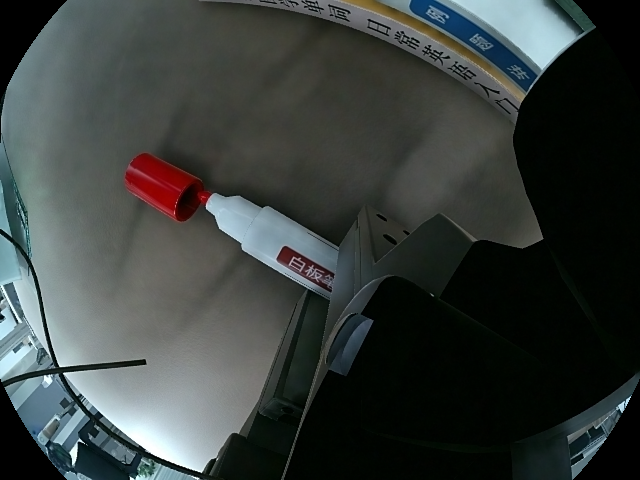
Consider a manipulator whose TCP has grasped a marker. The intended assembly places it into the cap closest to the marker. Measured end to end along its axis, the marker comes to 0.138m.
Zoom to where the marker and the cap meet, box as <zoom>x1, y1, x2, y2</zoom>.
<zoom>130, 130, 270, 270</zoom>
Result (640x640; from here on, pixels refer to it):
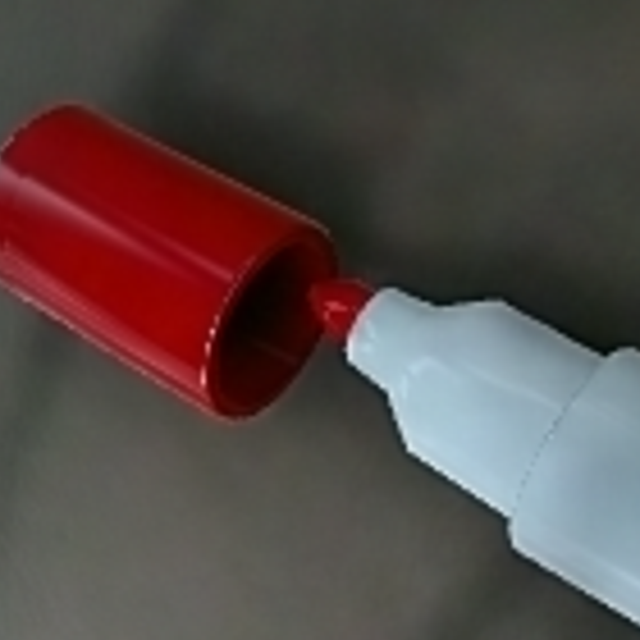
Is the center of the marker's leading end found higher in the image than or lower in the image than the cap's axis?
higher
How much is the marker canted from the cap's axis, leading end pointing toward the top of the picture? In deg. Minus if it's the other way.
4
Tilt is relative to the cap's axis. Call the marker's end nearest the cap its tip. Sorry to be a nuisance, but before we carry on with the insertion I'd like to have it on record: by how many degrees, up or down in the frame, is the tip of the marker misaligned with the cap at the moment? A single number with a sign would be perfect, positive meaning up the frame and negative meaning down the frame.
+4°
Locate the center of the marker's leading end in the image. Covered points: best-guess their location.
(314, 289)
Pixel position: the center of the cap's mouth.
(275, 325)
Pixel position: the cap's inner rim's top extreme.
(317, 244)
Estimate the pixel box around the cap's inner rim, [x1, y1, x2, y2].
[217, 242, 329, 406]
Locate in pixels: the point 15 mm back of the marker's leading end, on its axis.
(467, 384)
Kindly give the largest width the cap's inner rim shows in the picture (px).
180
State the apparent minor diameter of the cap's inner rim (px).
84
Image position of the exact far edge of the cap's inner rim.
(311, 342)
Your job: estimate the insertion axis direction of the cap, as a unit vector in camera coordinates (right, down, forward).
[-0.89, -0.45, -0.04]
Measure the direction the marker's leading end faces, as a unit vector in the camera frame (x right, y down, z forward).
[-0.86, -0.50, -0.05]
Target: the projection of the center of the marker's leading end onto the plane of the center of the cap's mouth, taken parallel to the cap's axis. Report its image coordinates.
(298, 281)
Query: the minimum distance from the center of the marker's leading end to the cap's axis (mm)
4
